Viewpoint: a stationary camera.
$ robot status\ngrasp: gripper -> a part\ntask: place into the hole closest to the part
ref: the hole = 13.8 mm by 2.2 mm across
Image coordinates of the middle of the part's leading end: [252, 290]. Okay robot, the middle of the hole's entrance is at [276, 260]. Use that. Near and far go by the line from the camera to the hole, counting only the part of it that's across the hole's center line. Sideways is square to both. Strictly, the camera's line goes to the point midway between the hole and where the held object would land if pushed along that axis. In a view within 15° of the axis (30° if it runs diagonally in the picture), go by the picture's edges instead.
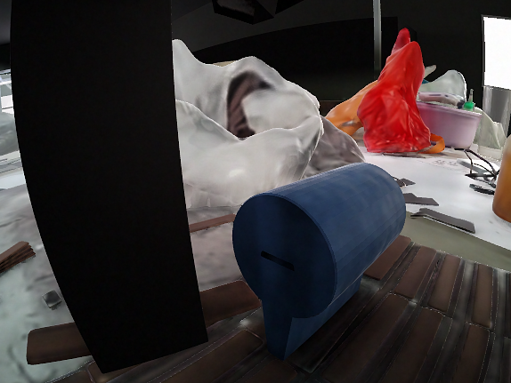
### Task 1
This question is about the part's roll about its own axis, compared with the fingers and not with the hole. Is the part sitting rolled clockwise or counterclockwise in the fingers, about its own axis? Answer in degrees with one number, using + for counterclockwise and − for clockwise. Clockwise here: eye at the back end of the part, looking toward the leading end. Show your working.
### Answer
Across its leading end, its midline runs from [243, 279] to [263, 303]
Square in the fingers, that would run from [243, 281] to [263, 300]
So it's rolled about 9° clockwise
Answer: -9
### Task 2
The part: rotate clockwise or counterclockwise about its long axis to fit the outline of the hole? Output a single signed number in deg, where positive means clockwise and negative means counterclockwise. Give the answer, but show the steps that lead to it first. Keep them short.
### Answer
Across its leading end, its midline runs from [243, 279] to [263, 303]
Matched to the hole, that would run from [243, 280] to [263, 301]
So it's rolled about 5° clockwise
Answer: -5
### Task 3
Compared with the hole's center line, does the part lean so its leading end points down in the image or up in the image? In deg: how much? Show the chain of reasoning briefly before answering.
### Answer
Leading end at [252, 290]
50 mm back along its center line: [76, 337]
If it were straight, that would be at [88, 380]
The difference has a component of 46.2 px up in the image
At about 4.31 px/mm, that's 46.2 / 4.31 = 10.7 mm
Its back end leans asin(10.7 / 50) = 12° that way, so its leading end points down in the image
Answer: down, 12°
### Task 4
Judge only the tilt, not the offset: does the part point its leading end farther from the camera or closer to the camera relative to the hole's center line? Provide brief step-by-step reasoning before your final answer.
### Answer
If it were straight, the part would be seen about 56° from end-on
It's seen about 68° from end-on
Its back end leans 68 - 56 = 12° farther from the camera, so its leading end points closer to the camera
Answer: closer
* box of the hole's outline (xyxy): [260, 250, 294, 270]
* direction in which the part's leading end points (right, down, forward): [0.87, -0.17, 0.46]
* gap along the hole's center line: 12.3 mm
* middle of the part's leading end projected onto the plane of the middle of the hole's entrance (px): [280, 273]
